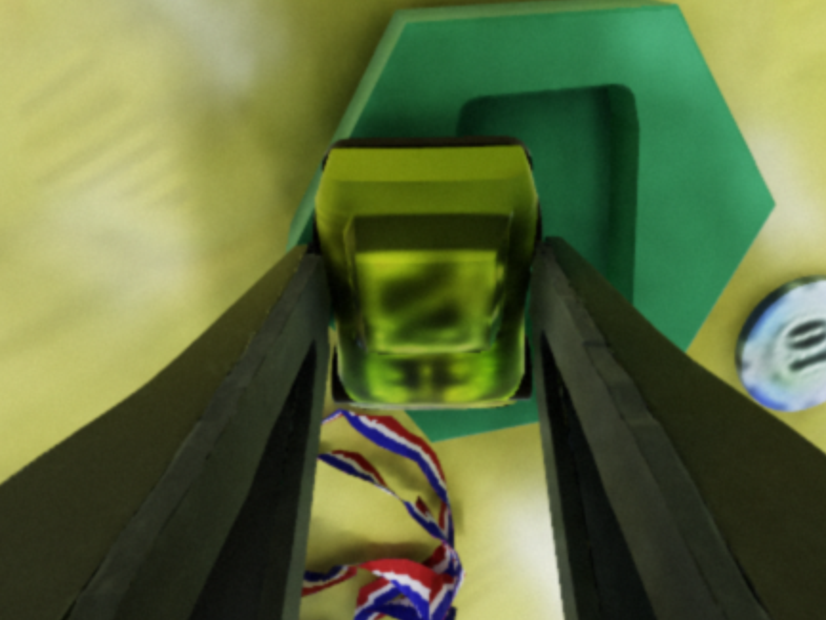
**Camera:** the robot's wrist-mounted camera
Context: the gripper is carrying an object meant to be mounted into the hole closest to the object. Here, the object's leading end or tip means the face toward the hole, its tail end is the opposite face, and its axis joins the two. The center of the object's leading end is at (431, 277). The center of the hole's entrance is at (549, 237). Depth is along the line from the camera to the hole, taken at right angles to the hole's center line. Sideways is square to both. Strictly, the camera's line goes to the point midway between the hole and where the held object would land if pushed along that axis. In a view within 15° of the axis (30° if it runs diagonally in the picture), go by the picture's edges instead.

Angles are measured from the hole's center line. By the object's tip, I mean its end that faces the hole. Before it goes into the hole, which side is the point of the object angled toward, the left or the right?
It's angled toward the right.
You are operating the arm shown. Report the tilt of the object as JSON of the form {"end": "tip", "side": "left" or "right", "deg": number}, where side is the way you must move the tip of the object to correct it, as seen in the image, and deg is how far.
{"end": "tip", "side": "left", "deg": 13.0}
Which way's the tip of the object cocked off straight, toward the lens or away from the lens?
Toward
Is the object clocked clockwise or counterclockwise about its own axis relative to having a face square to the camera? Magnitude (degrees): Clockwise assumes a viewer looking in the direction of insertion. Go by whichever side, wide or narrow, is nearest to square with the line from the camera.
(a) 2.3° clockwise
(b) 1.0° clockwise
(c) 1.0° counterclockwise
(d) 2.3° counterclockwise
d
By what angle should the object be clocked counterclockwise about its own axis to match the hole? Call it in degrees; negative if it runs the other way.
1.0
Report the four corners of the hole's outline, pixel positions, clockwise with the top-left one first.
(450, 98), (641, 81), (631, 352), (462, 382)
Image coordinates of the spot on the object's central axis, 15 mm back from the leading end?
(429, 345)
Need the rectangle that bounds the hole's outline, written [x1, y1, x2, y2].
[450, 81, 641, 382]
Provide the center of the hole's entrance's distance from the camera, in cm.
12.1 cm
